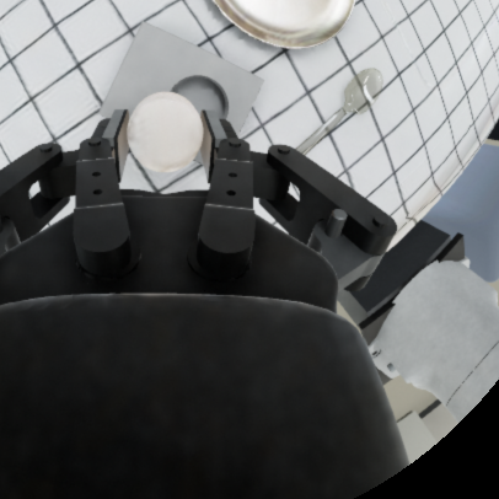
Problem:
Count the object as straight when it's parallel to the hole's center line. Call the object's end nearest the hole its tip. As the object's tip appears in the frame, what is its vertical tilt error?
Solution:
Tip tilted up
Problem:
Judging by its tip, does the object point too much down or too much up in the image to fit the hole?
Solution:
up
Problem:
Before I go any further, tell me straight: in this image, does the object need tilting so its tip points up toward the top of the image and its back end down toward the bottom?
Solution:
No
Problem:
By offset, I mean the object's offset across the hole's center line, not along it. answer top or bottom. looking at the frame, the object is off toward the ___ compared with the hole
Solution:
bottom
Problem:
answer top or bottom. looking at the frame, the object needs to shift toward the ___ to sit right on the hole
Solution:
top
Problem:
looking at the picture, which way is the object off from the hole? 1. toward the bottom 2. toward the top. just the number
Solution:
1
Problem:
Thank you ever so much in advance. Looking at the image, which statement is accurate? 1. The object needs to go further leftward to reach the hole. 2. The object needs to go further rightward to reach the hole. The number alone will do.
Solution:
2
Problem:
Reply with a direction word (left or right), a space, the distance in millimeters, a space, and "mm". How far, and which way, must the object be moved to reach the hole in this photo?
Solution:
right 20.5 mm
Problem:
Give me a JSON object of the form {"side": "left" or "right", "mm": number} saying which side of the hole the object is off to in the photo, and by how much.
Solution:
{"side": "left", "mm": 20.5}
